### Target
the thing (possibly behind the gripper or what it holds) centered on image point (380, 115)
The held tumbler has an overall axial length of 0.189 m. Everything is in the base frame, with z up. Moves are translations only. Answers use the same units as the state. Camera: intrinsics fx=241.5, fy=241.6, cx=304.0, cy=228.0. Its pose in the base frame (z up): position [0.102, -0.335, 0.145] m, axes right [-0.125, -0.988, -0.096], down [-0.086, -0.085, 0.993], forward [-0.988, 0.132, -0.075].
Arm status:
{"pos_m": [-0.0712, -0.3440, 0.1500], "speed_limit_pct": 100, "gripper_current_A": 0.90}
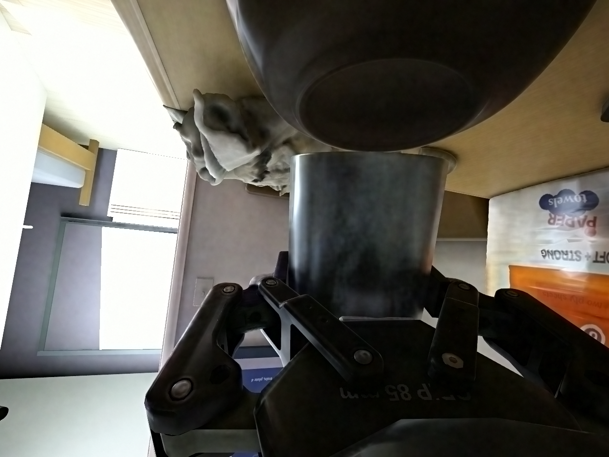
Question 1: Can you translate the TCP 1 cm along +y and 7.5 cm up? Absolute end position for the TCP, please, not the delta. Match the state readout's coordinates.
[-0.0712, -0.3340, 0.2250]

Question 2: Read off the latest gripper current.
0.90 A

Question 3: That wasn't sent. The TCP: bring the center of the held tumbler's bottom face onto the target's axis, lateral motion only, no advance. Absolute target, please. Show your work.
Now at [-0.0712, -0.3440, 0.1500]
Move by [-0.0138, -0.0085, 0.0000]
x: -0.0712 - 0.0138 = -0.0850
y: -0.3440 - 0.0085 = -0.3525
z: 0.1500 + 0.0000 = 0.1500
Final answer: [-0.0850, -0.3525, 0.1500]
